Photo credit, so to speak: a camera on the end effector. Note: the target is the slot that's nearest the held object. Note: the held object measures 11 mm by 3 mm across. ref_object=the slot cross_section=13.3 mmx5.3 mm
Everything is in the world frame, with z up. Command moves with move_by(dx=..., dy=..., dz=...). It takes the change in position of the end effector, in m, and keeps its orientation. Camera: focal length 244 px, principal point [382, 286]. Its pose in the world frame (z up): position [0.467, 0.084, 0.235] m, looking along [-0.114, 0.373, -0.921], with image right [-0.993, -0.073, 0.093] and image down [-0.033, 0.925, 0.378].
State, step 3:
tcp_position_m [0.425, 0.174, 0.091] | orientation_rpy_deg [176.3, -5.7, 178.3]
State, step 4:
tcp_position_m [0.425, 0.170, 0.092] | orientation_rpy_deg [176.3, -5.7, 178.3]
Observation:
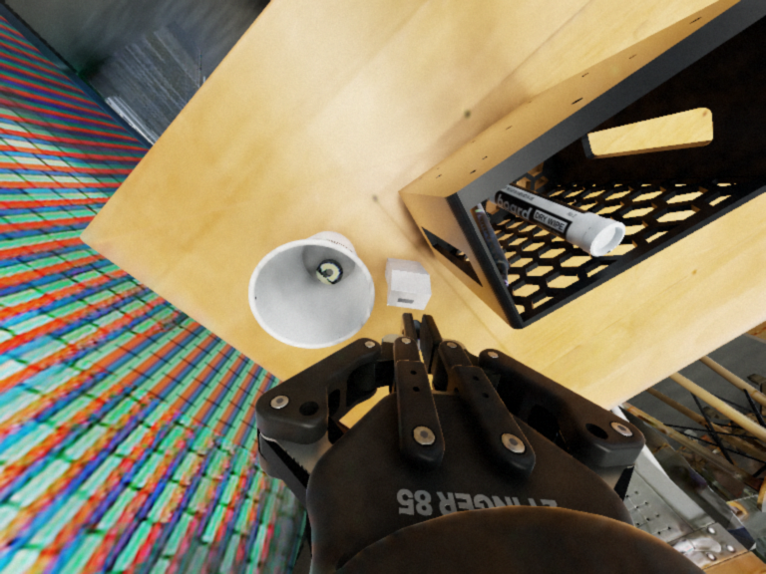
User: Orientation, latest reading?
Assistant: [176.3, -5.7, 178.3]
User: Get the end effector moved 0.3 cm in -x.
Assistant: move_by(dx=-0.003, dy=0.000, dz=0.000)
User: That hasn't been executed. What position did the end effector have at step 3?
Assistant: [0.425, 0.174, 0.091]
